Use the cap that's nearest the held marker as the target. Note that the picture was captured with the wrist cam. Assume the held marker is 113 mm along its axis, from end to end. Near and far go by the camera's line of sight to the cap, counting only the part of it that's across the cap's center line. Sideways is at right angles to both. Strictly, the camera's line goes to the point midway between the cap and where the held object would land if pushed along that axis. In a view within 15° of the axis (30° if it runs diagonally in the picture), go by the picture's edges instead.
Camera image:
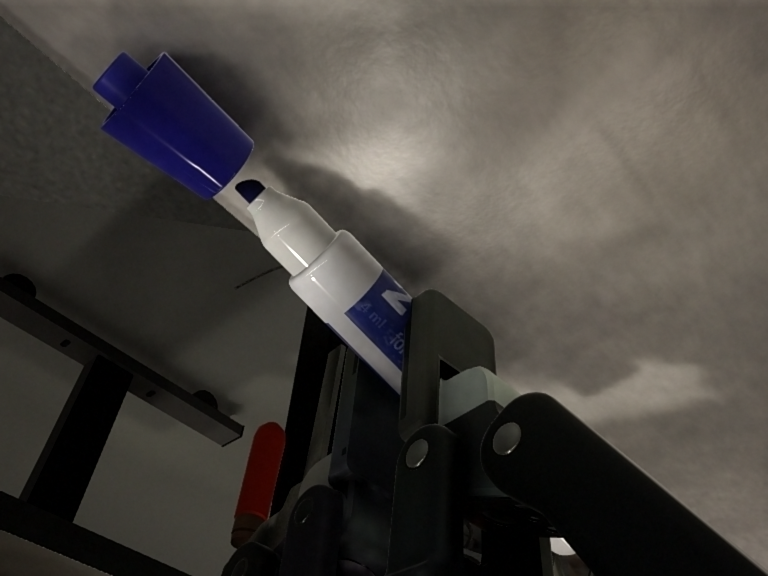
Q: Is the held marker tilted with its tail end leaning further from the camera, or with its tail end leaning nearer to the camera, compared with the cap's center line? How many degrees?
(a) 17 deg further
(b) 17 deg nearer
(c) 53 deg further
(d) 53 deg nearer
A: b
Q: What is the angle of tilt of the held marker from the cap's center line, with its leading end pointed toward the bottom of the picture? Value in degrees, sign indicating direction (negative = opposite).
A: -6
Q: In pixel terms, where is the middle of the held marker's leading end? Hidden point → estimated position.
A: [239, 182]
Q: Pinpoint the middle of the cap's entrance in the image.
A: [228, 170]
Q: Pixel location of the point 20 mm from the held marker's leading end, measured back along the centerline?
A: [307, 251]
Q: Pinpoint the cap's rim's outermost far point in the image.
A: [223, 165]
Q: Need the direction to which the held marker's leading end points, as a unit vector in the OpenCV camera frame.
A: [-0.68, -0.71, -0.21]
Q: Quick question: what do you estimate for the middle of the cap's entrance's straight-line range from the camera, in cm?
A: 13.7 cm
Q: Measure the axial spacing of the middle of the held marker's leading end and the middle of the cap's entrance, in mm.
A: 3.2
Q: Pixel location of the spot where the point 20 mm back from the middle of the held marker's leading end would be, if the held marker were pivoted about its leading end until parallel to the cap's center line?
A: [309, 240]
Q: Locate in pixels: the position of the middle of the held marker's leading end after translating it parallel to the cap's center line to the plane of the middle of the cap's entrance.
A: [226, 172]
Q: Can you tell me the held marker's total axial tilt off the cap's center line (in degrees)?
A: 18
